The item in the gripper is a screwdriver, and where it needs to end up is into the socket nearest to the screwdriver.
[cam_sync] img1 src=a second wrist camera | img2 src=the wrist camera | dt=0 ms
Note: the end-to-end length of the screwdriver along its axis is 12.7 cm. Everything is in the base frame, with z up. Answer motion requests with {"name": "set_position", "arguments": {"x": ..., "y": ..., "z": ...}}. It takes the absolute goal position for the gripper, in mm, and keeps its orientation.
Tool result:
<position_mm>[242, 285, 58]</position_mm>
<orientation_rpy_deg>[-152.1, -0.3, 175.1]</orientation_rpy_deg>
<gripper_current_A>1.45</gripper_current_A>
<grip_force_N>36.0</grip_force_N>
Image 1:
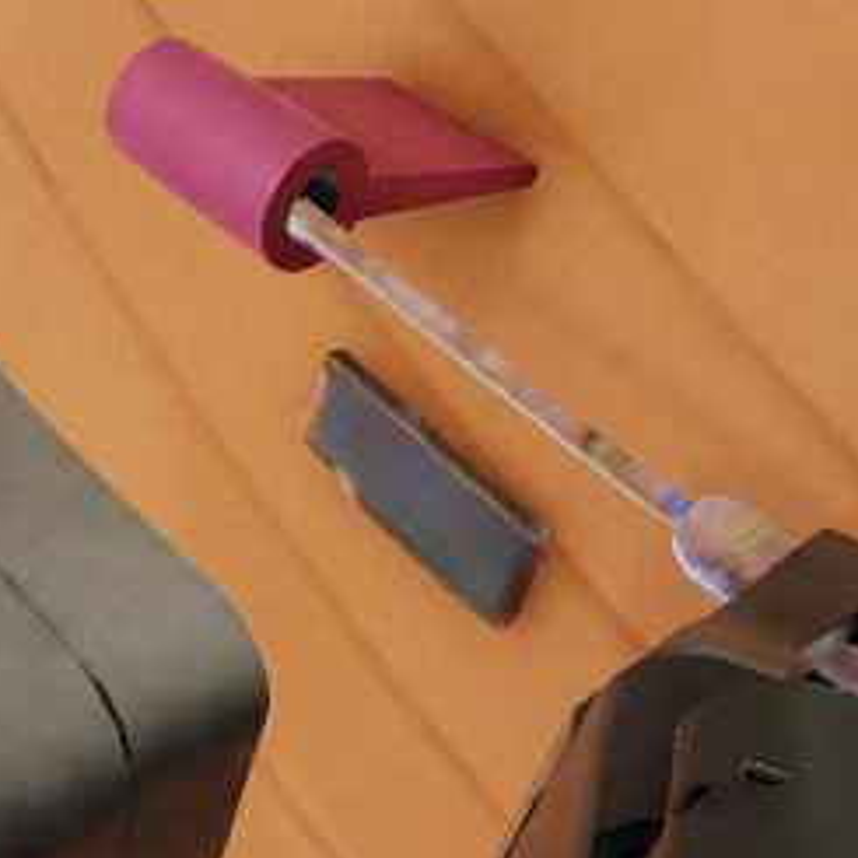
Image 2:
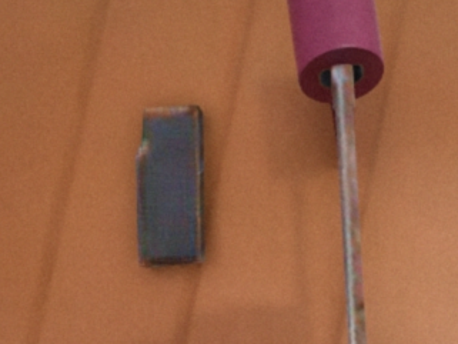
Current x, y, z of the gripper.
[242, 285, 58]
